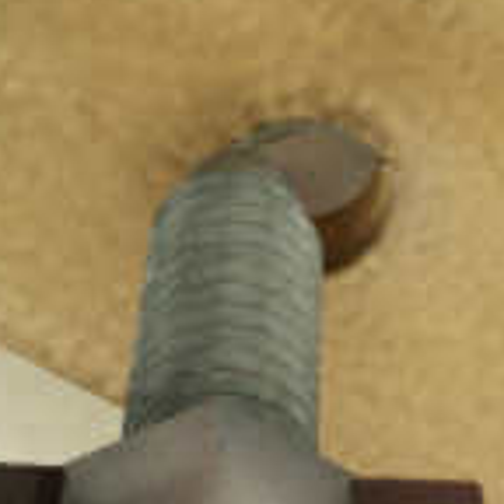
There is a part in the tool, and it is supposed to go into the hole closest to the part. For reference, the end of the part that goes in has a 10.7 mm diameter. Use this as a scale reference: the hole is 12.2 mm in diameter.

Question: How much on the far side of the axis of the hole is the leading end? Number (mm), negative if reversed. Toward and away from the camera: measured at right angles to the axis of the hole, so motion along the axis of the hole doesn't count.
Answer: -2.3
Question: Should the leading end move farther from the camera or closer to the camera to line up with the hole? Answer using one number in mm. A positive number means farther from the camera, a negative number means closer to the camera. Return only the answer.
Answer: +2.3
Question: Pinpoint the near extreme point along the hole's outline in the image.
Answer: (296, 120)
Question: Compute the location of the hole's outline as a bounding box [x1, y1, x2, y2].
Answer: [211, 120, 391, 281]
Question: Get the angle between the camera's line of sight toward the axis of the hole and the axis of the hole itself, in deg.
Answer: 28 degrees
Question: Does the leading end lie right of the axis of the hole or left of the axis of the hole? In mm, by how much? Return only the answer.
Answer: left, 4.0 mm
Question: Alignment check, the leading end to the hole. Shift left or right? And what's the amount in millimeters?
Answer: right, 4.0 mm
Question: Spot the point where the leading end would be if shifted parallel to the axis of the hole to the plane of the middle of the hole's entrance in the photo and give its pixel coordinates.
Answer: (239, 175)
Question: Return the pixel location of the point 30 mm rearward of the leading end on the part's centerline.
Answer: (220, 441)
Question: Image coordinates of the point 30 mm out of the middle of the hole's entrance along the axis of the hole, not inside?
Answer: (322, 446)
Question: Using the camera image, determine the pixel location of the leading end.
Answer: (240, 193)
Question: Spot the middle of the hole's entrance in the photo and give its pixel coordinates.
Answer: (301, 202)
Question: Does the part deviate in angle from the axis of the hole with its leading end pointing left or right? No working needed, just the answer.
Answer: right
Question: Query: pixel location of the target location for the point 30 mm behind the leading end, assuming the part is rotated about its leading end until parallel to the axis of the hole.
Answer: (250, 442)
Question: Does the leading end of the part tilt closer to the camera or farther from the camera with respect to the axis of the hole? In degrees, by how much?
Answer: 0 degrees
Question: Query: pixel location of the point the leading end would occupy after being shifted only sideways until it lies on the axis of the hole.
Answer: (302, 220)
